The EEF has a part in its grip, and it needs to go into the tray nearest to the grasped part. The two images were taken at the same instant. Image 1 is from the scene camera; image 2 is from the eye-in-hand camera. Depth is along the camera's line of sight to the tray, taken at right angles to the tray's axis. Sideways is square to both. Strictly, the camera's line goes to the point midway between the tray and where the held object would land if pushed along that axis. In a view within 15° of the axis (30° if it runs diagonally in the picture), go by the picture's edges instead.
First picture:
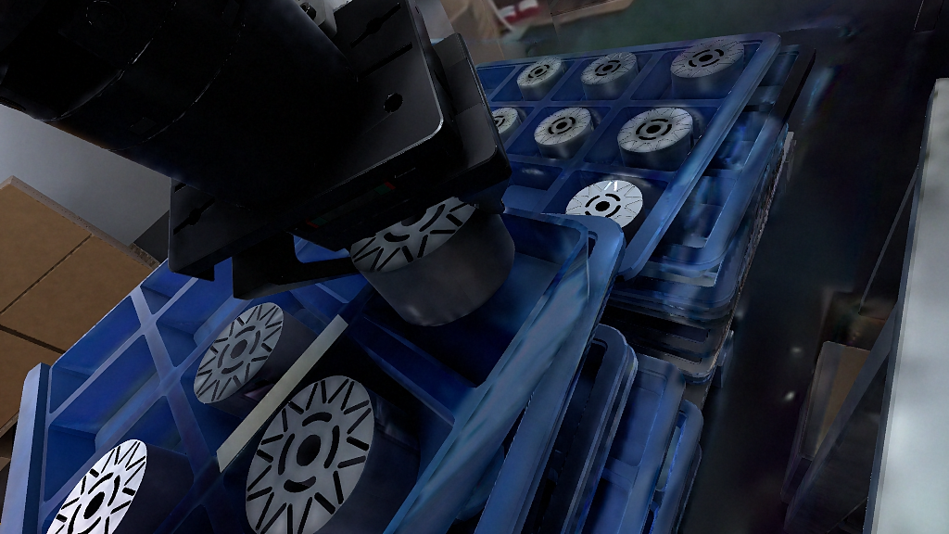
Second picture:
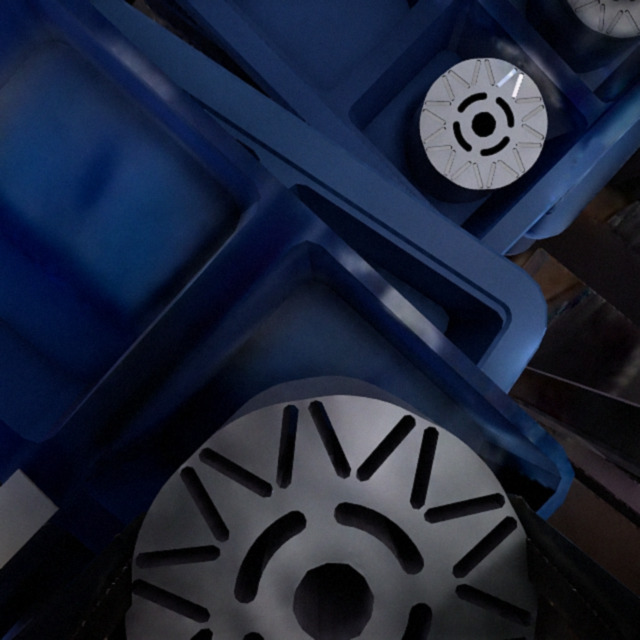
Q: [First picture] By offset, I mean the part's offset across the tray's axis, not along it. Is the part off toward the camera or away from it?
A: toward
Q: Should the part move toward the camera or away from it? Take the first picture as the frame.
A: away
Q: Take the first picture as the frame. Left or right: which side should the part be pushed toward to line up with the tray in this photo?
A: right
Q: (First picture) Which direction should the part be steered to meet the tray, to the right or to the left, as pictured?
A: It should be steered to the right.
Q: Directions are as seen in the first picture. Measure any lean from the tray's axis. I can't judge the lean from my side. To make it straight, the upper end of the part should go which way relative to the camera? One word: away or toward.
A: toward
